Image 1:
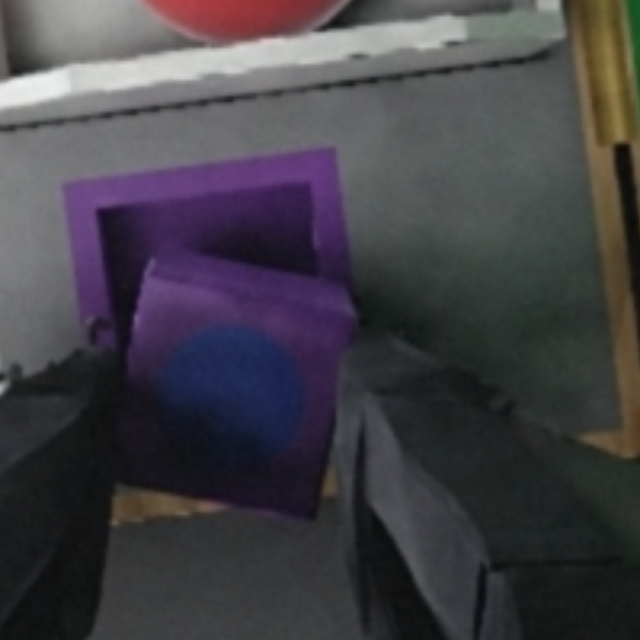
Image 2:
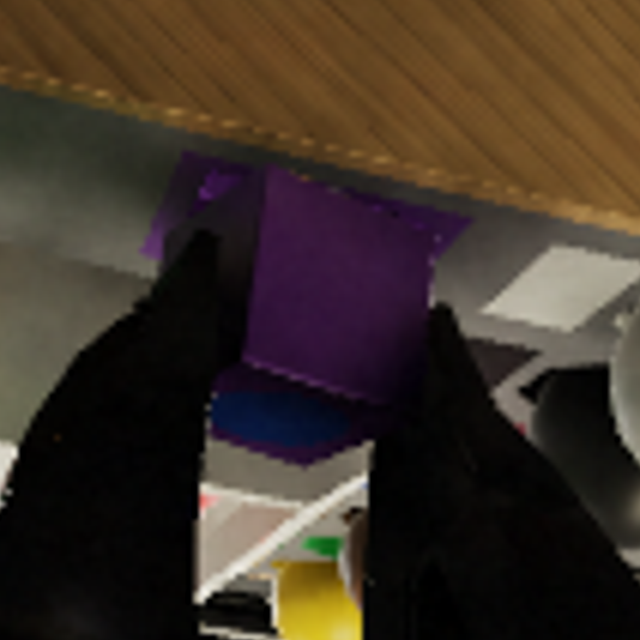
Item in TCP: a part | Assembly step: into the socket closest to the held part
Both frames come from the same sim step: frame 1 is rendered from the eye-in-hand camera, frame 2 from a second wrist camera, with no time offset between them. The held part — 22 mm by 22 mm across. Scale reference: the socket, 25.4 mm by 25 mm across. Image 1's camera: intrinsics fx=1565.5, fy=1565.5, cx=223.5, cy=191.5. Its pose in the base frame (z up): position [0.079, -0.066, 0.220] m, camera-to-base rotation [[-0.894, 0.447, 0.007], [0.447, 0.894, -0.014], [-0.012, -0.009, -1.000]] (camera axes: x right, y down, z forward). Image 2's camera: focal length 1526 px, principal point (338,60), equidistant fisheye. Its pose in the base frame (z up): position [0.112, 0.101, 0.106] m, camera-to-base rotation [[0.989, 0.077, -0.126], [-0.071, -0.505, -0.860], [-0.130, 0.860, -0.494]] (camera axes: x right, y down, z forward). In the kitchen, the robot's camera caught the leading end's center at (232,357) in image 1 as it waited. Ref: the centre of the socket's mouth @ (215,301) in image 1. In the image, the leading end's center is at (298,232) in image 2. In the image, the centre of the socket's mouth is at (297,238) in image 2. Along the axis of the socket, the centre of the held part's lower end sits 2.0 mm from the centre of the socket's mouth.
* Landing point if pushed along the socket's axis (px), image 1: (232,356)
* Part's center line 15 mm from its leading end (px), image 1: (231,384)
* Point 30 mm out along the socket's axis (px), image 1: (210,320)
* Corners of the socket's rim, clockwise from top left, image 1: (95,207), (312,182), (337,396), (119,421)
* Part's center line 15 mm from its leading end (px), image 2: (283,357)
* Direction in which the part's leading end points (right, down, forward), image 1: [0.02, -0.09, 1.00]
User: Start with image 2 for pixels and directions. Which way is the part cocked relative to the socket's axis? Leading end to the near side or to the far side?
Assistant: Far side
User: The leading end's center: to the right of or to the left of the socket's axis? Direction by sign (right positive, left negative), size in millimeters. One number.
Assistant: 0
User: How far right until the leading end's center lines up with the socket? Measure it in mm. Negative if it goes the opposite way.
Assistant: 0
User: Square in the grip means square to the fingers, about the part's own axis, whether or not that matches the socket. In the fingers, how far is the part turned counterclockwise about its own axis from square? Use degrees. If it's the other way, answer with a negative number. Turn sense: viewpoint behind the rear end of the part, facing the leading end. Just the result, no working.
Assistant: -11.1
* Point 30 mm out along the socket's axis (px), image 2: (257,493)
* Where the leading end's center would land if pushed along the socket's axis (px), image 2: (300,215)
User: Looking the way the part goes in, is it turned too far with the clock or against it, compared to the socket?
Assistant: With it
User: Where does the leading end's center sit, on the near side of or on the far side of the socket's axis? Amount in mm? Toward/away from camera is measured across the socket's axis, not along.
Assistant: Near side, 7 mm
